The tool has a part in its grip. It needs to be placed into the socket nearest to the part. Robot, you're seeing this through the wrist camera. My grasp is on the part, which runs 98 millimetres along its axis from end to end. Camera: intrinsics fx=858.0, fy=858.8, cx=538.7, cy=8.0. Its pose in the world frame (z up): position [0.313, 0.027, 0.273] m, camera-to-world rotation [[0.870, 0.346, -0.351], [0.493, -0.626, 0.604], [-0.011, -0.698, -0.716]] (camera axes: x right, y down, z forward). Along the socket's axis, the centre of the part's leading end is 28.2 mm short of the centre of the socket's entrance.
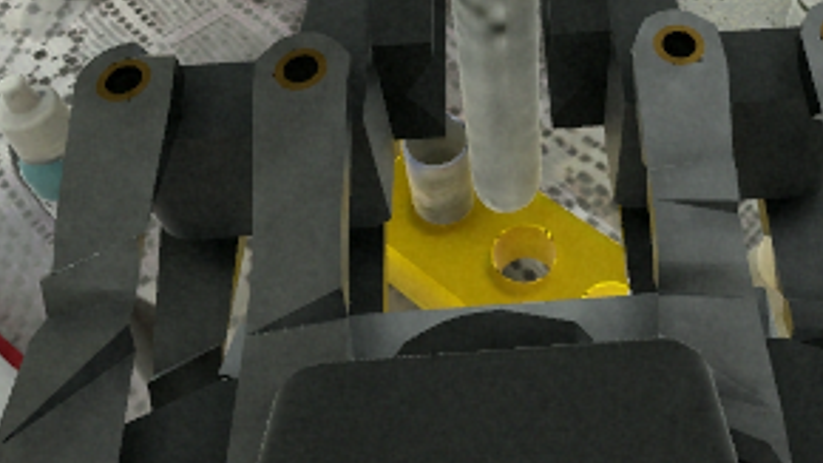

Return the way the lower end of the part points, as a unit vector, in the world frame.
[0.07, -0.11, -0.99]
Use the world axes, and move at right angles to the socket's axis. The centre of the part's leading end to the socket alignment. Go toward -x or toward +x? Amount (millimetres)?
+x, 2.7 mm
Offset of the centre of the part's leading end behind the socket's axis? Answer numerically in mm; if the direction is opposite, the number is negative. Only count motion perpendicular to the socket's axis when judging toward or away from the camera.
0.0
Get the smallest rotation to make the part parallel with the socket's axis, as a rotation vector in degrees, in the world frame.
[6, 4, 0]
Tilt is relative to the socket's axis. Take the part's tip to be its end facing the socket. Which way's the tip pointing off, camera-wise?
Toward the camera.
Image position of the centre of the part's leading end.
(507, 193)
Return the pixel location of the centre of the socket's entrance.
(524, 252)
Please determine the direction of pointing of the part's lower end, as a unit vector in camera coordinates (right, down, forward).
[0.02, 0.78, 0.62]
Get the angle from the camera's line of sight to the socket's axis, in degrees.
28 degrees
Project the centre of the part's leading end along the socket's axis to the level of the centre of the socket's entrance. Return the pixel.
(511, 253)
